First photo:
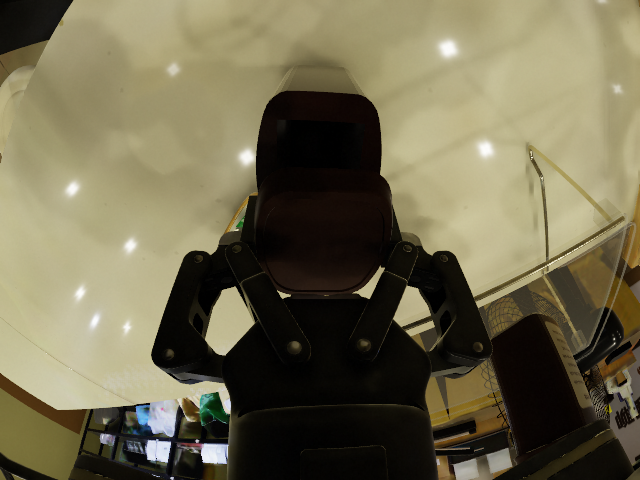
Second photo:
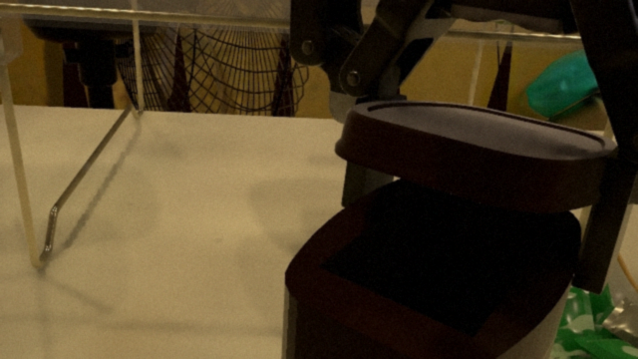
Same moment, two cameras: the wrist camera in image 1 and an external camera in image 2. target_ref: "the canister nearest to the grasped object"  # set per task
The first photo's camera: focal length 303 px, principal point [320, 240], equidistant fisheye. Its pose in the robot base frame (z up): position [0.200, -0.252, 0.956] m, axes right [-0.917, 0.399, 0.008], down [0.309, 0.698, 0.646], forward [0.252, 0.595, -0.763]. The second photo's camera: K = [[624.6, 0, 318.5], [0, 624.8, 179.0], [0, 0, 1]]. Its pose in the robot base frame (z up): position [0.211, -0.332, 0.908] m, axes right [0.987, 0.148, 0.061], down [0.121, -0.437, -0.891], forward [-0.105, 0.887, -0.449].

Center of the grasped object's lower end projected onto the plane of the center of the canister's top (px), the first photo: [321, 222]
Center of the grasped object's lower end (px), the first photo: [321, 236]
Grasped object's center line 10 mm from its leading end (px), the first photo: [321, 252]
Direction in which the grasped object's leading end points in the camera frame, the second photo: [-0.17, 0.95, 0.25]
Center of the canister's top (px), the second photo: [446, 244]
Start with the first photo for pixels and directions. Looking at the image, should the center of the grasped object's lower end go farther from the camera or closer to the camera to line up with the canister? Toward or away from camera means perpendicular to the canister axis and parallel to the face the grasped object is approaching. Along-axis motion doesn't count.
Closer
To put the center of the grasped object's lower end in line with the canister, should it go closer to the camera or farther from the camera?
Closer
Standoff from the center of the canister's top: 13.1 mm
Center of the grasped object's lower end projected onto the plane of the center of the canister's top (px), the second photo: [475, 202]
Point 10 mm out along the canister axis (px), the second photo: [451, 212]
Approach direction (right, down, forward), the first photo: [-0.01, -0.65, 0.76]
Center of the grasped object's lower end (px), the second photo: [482, 164]
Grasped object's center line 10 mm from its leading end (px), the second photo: [490, 132]
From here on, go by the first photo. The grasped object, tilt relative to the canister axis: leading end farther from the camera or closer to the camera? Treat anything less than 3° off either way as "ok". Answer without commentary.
Closer
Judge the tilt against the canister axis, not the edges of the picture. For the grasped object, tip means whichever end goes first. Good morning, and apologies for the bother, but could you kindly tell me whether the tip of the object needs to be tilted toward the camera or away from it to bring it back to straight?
Away
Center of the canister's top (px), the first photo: [317, 178]
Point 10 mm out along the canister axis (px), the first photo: [317, 188]
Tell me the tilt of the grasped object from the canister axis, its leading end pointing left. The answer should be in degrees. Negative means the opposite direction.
+1
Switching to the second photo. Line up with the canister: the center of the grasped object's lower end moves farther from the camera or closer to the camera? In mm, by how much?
28.2 mm closer
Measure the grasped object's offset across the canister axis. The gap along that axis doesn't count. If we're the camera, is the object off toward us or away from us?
away from us
